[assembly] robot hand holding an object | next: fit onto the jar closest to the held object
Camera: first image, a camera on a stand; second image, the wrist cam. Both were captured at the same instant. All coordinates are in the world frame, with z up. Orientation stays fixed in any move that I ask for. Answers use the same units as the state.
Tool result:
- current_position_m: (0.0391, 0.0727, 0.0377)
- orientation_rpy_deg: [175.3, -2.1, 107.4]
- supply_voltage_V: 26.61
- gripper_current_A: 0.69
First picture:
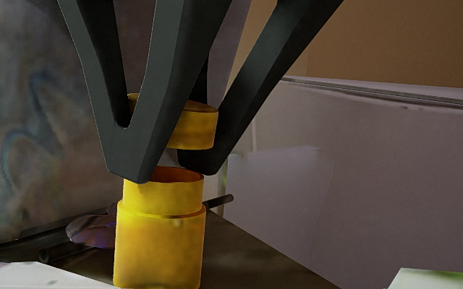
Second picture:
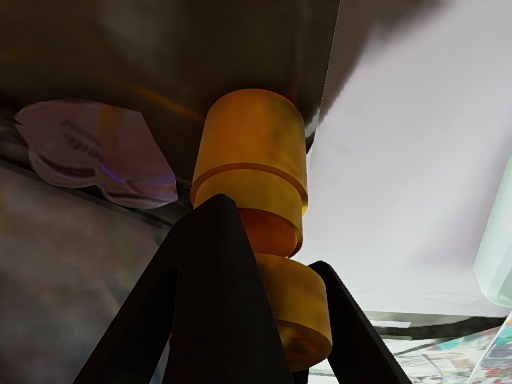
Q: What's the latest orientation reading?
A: [175.3, -2.1, 107.4]

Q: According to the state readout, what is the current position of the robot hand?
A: (0.0391, 0.0727, 0.0377)

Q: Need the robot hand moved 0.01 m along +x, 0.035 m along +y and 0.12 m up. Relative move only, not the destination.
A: (0.0100, 0.0350, 0.1200)
